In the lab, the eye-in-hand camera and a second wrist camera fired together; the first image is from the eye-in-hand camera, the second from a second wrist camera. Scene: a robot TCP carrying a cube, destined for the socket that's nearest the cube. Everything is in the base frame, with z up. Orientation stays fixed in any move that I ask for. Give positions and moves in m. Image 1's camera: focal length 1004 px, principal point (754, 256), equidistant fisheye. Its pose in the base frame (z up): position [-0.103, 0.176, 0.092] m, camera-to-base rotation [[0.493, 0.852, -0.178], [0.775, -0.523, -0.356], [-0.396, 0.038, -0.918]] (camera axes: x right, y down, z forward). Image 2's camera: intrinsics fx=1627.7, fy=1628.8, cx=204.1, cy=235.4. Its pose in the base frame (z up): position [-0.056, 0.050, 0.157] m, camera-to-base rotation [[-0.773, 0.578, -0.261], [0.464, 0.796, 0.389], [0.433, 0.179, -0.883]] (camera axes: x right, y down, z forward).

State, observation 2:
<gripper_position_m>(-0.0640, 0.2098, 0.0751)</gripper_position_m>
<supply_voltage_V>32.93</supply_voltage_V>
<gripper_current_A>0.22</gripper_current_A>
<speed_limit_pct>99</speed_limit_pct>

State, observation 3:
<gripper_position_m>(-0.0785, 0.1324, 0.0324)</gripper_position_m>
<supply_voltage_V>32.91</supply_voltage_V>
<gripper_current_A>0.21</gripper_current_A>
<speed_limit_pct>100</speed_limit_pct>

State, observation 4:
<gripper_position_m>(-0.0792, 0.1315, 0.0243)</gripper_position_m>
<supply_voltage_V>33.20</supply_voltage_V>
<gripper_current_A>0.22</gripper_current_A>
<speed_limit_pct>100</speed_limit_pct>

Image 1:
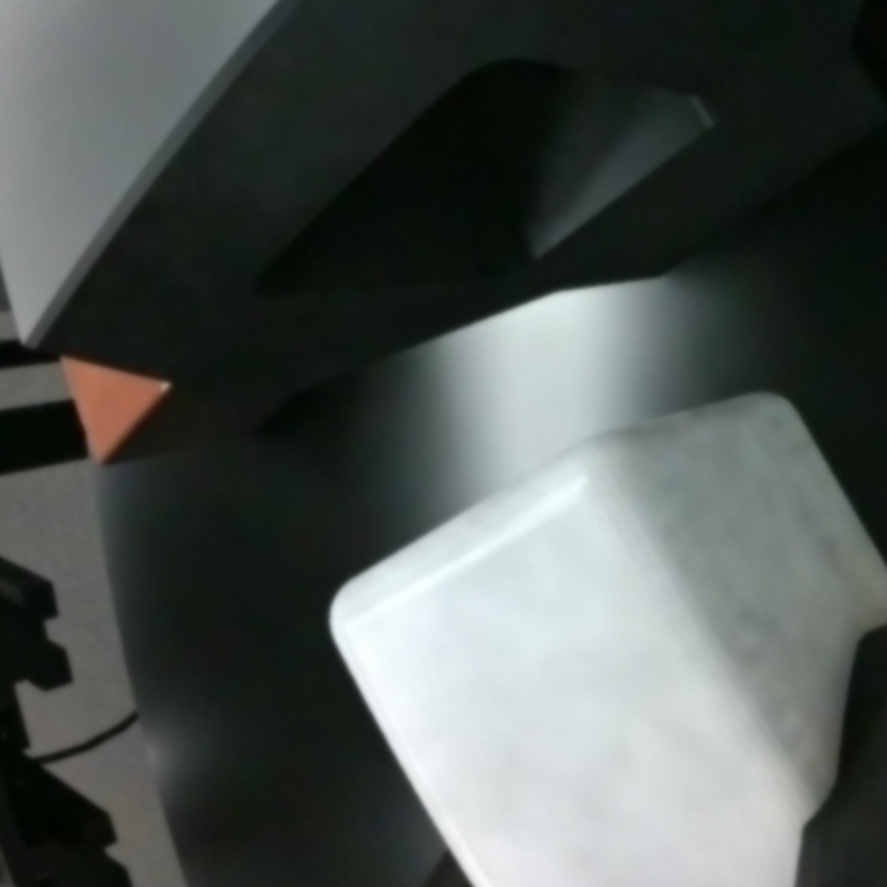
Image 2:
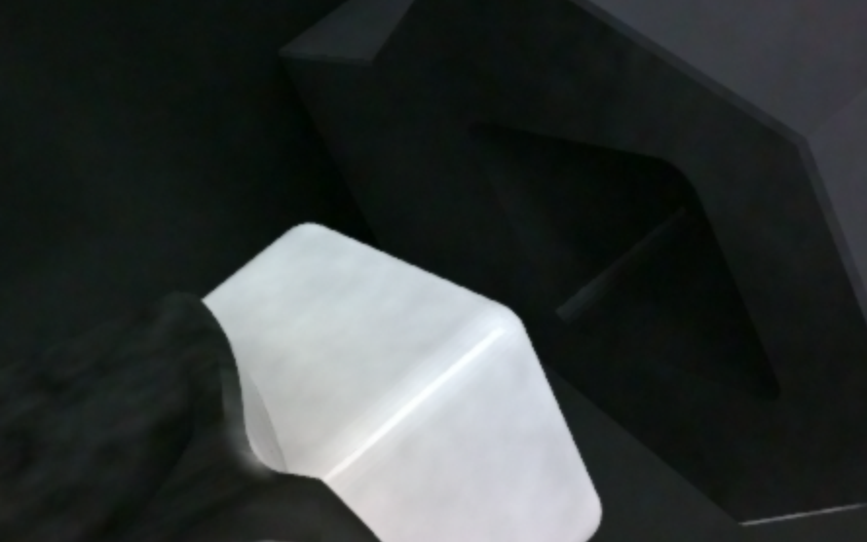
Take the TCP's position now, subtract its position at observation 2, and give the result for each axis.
(-0.0152, -0.0783, -0.0508)
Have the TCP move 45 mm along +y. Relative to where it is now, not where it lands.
(0.0000, 0.0450, 0.0000)
